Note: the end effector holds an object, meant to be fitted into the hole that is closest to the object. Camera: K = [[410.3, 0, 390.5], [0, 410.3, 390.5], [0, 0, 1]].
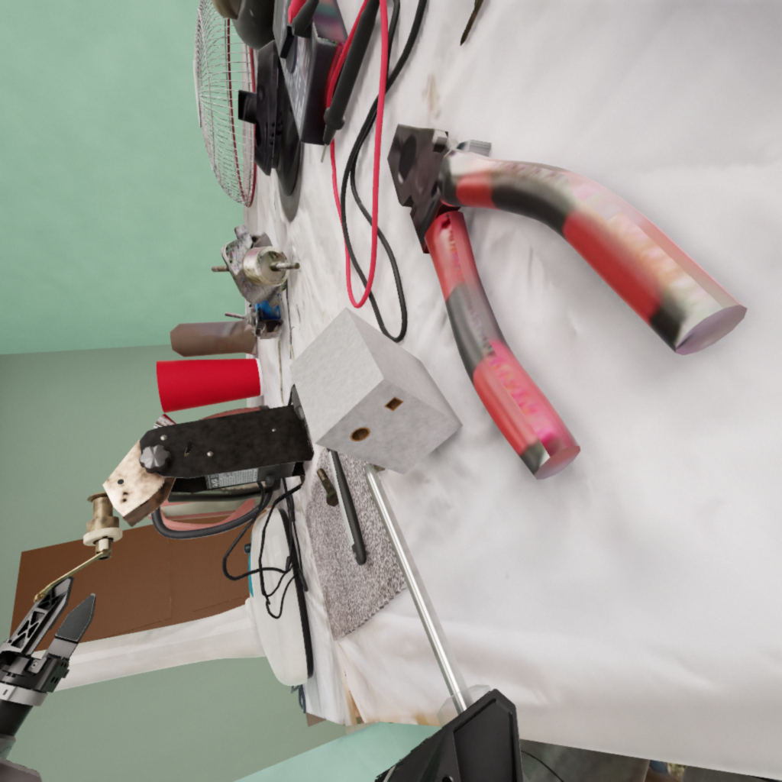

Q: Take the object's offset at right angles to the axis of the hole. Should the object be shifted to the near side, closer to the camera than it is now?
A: No
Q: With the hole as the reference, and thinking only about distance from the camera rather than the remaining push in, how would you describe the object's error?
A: Closer to the camera than the target
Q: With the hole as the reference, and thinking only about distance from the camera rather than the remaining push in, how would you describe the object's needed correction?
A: Further from the camera
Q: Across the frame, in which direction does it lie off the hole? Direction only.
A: left
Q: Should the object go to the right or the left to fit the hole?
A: It should go to the right.
